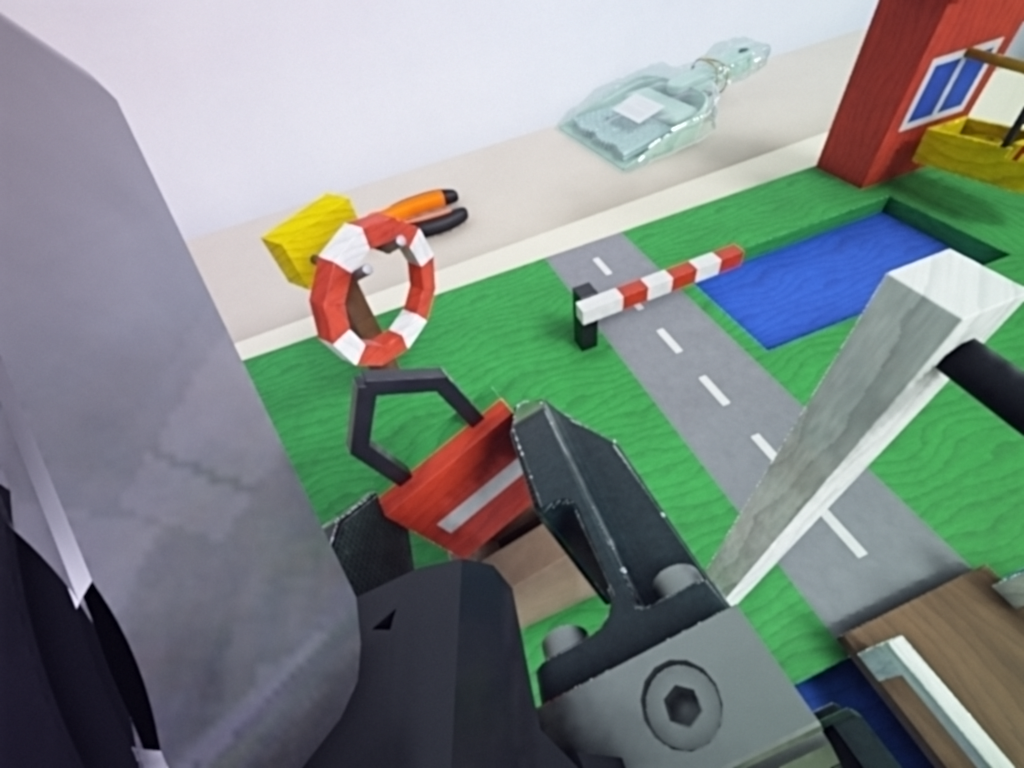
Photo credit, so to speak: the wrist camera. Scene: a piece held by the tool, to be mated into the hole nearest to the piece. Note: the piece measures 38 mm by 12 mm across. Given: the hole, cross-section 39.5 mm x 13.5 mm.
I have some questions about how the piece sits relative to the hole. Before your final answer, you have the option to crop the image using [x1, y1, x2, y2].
[160, 250, 640, 730]
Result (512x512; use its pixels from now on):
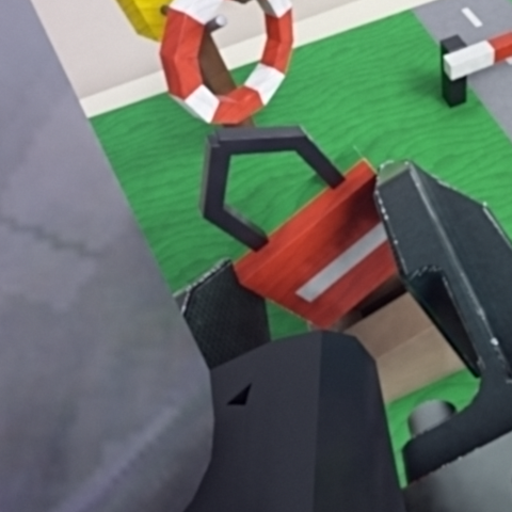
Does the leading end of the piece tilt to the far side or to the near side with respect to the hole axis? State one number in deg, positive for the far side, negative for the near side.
0
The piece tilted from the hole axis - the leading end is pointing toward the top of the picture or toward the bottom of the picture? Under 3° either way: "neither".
Down
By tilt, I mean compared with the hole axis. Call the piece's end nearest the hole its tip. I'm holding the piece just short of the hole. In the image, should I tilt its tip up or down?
Up
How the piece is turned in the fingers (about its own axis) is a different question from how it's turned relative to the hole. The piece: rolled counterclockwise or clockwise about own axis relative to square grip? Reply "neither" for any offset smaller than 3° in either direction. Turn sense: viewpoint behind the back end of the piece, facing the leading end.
Counterclockwise
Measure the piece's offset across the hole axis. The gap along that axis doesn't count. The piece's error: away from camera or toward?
Toward the camera.
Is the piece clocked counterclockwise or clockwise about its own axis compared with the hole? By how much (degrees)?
Counterclockwise, 11°
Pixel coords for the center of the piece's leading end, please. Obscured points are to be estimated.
(367, 270)
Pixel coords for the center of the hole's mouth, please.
(384, 281)
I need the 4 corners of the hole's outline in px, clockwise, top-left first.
(326, 294), (429, 230), (449, 267), (338, 334)
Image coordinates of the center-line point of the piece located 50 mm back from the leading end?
(268, 184)
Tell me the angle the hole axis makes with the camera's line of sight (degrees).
30°
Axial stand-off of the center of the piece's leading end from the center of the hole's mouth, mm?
13 mm
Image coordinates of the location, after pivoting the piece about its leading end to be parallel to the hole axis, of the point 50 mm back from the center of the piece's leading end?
(255, 202)
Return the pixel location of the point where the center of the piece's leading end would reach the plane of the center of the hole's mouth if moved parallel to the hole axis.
(387, 282)
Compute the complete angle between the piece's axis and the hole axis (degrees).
5°
